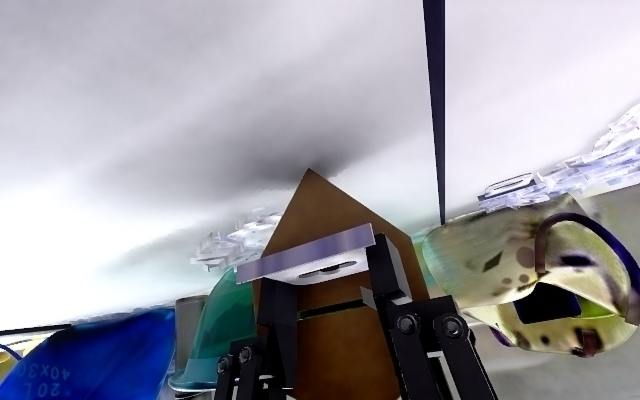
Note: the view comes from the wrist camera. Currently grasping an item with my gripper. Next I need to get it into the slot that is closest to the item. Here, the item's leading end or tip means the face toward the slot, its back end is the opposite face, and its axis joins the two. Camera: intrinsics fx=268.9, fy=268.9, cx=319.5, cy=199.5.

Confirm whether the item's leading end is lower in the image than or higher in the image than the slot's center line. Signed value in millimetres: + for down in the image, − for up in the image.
-14
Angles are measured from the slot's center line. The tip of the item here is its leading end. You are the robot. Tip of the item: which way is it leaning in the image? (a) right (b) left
a
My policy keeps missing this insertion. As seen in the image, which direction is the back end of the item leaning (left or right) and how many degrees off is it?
Left, 15.4 degrees
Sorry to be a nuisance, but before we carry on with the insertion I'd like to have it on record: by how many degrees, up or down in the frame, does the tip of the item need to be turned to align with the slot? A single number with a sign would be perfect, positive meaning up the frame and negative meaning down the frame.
+7.8°
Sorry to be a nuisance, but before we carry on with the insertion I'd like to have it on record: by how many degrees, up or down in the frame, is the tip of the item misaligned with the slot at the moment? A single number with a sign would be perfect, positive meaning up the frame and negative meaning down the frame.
-7.8°
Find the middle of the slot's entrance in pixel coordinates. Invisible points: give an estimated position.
[336, 308]
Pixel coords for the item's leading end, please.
[341, 275]
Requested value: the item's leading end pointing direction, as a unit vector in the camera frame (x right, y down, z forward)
[0.49, 0.40, 0.77]
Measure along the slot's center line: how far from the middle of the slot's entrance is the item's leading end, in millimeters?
Can't tell exactly from nearly end-on: about 15 to 29 mm. A side view would settle it.
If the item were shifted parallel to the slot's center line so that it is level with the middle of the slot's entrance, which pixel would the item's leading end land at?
[347, 277]
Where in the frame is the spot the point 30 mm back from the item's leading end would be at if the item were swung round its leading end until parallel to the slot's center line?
[324, 270]
